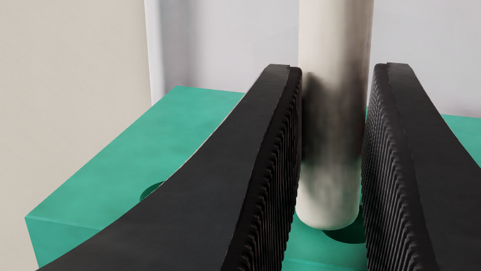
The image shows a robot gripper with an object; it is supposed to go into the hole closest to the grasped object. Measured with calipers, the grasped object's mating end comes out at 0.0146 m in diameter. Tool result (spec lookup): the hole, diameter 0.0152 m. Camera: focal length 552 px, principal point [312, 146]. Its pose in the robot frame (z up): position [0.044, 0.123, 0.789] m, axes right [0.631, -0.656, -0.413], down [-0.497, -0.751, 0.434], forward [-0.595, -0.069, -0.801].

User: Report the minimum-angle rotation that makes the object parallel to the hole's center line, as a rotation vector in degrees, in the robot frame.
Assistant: [4, -4, -1]

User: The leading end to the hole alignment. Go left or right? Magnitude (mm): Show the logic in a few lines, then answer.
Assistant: Leading end at [326, 217], hole at [351, 222]
Gap along the axis ≈ 0.8 mm
Pushed straight in, it lands at [326, 220]
Its miss has a component of 25.4 px left
Scale that way ≈ 4.32 px/mm
Offset = 25.4 / 4.32 = 5.9 mm
=> Right, 5.9 mm

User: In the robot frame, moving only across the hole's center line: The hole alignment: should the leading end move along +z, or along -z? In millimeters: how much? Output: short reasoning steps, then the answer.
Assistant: Move right ≈ 5.9 mm, along [0.64, -0.69, -0.35]
Move farther from the camera ≈ -0.3 mm, along [-0.24, 0.25, -0.94]
z: 5.9 × -0.35 + -0.3 × -0.94 = -1.8 mm
=> -z, 1.8 mm

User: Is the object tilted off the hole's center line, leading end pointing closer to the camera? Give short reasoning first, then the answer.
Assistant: Leading end at [326, 217]
30 mm back along its center line: [332, 94]
If it were straight, that would be at [330, 99]
The difference has a component of 5.5 px farther from the camera
At about 1.95 px/mm, that's 5.5 / 1.95 = 2.8 mm
Its rear end leans asin(2.8 / 30) = 5° that way, so its leading end points closer to the camera
=> Yes

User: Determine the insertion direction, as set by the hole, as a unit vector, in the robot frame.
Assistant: [-0.73, -0.68, 0.00]

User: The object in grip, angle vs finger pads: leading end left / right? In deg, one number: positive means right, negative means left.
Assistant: +1

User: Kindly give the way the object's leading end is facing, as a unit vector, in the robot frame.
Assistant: [-0.71, -0.70, 0.09]

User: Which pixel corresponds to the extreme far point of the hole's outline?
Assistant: [352, 203]

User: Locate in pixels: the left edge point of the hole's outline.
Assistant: [319, 220]

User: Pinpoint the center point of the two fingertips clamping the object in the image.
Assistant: [334, 117]

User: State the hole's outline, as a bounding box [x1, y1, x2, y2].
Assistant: [319, 203, 384, 243]

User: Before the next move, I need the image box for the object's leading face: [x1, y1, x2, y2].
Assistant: [296, 203, 356, 234]

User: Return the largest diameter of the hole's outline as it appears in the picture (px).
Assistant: 66 px

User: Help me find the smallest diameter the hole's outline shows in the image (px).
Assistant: 39 px

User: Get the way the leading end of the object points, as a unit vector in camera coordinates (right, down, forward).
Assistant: [-0.03, 0.92, 0.40]
